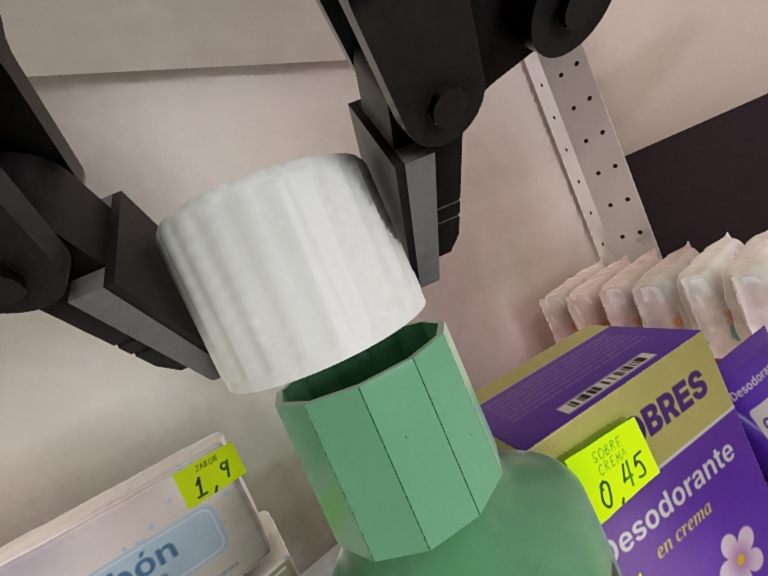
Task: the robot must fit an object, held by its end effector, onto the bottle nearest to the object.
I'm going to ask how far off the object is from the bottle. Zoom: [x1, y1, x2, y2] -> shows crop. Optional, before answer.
[160, 140, 530, 510]
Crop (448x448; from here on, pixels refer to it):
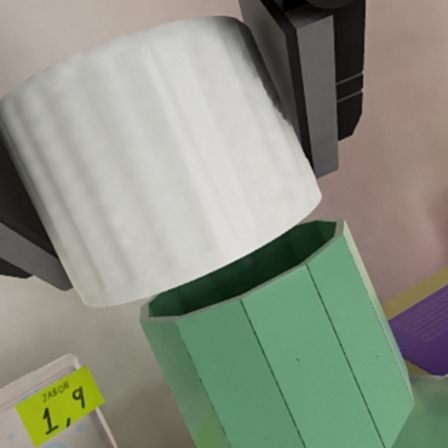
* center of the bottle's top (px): (243, 262)
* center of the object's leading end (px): (207, 240)
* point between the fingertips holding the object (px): (186, 178)
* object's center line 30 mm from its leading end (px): (134, 79)
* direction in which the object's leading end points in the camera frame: [0.38, 0.91, 0.13]
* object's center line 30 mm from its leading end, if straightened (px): (136, 81)
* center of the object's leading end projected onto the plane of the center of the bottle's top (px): (219, 269)
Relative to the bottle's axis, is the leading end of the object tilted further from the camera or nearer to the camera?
further
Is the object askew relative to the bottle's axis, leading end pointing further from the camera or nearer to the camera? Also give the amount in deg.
further, 4.2°
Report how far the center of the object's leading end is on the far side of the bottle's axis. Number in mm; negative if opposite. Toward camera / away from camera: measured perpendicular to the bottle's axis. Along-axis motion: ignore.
3.5
